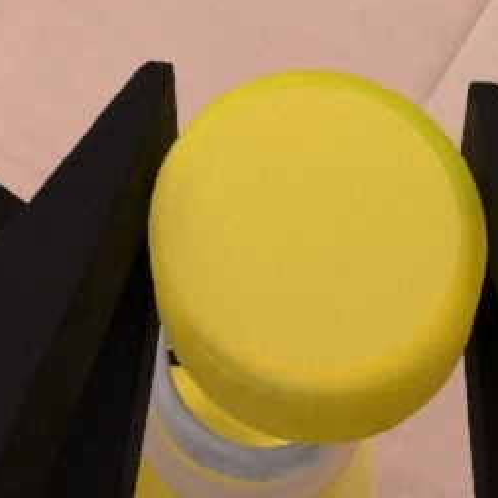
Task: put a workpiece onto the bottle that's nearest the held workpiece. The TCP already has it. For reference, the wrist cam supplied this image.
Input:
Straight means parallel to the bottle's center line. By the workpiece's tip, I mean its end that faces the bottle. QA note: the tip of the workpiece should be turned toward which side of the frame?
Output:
Left
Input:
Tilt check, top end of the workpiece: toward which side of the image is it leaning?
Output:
Left
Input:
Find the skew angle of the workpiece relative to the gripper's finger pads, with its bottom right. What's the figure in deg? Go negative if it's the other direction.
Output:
0
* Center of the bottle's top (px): [257, 346]
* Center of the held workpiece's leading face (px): [312, 275]
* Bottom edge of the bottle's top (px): [262, 465]
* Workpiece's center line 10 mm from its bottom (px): [314, 245]
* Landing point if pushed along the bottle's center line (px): [280, 342]
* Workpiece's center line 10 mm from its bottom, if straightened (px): [327, 244]
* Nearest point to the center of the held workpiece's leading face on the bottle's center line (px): [285, 279]
